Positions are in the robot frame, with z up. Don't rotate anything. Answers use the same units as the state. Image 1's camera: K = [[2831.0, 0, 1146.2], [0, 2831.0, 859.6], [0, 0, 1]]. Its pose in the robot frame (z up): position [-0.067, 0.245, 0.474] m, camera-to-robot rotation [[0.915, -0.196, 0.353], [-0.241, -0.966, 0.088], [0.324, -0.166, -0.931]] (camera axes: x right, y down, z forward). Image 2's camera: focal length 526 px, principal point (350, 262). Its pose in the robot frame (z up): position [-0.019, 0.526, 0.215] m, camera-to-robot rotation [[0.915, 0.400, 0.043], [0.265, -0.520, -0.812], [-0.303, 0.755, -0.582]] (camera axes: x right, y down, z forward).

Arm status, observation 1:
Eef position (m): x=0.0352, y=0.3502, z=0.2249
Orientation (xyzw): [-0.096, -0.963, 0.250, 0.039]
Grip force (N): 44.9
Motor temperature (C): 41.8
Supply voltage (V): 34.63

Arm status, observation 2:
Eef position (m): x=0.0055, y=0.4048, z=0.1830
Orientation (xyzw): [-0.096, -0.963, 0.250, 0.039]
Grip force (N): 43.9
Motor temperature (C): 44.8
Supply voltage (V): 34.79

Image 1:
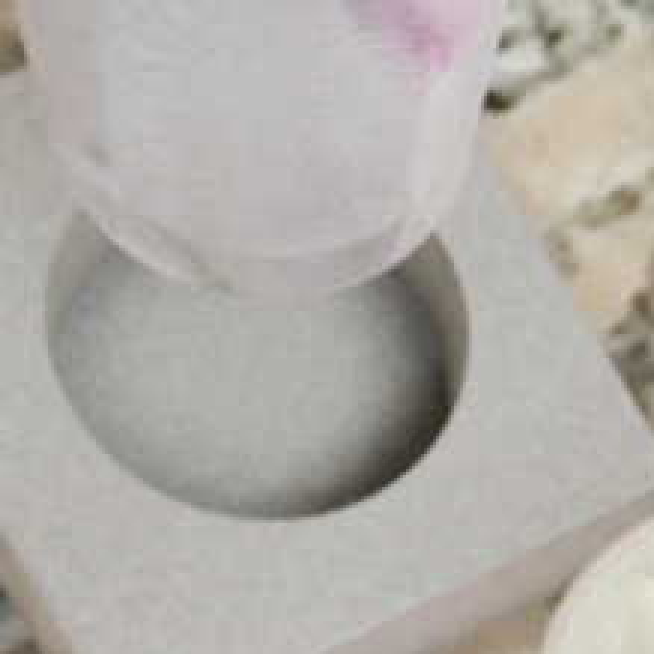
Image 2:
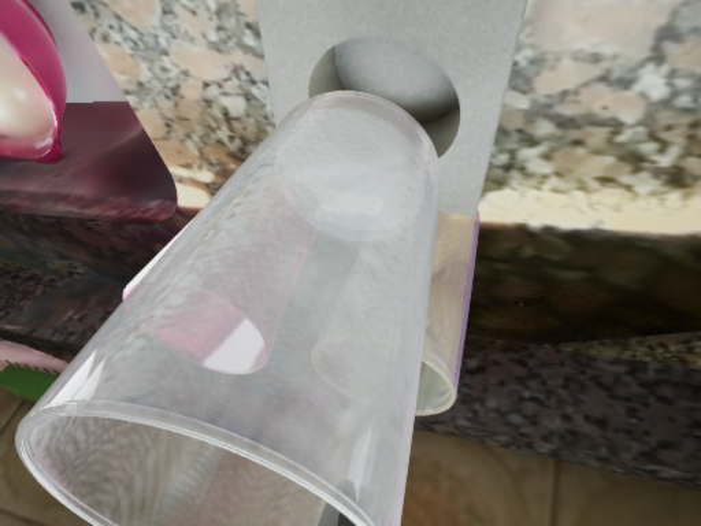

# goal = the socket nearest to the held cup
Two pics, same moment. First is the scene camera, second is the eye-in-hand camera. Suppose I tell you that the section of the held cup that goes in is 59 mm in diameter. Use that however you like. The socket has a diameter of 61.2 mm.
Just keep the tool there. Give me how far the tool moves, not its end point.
x=0.0000, y=0.0000, z=0.0000
